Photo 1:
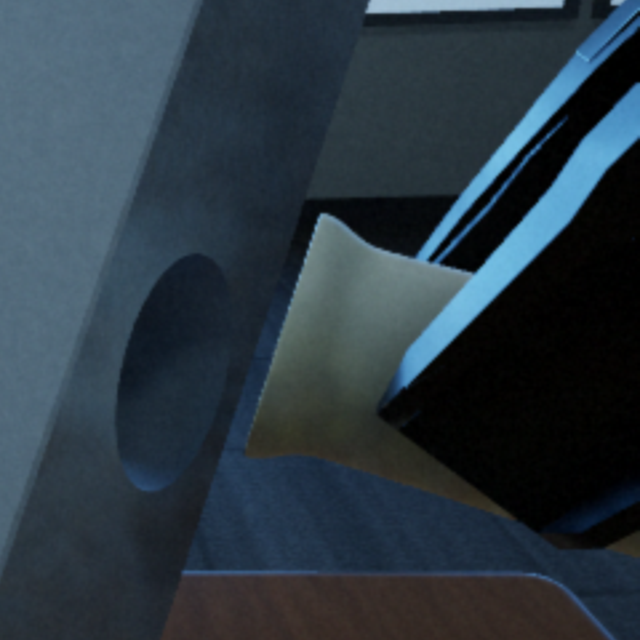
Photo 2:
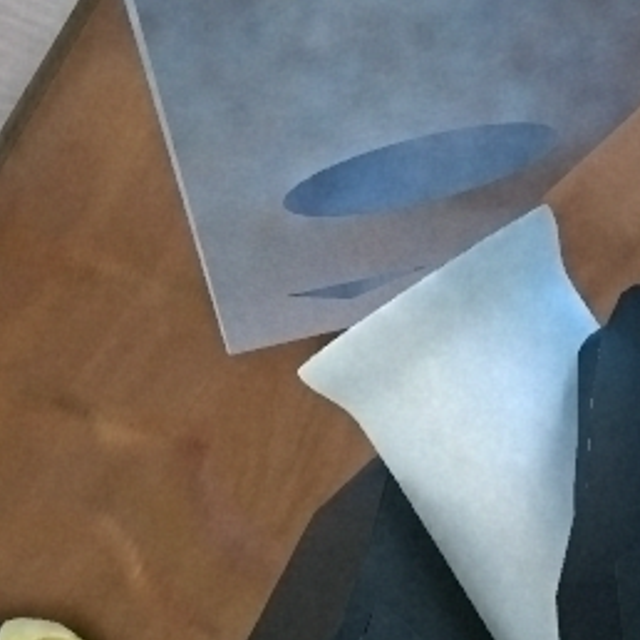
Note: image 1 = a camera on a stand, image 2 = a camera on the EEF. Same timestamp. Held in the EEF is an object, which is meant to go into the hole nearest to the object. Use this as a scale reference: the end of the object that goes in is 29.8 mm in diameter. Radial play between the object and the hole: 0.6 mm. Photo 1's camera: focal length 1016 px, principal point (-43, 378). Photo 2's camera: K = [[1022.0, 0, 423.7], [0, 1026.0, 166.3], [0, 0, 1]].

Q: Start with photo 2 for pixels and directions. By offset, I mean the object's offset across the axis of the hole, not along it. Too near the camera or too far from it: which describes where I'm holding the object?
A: Too near the camera.

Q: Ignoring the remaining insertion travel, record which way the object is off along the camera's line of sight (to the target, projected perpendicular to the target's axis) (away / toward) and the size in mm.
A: Toward, 7 mm

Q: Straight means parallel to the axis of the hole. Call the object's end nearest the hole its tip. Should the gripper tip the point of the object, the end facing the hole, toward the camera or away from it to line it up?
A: Away from it

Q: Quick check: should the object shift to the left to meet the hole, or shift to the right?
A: It should shift to the right.

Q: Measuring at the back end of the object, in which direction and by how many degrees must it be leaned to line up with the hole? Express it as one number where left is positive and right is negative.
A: +20°

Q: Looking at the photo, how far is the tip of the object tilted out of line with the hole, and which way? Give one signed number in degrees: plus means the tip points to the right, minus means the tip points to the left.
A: -20°
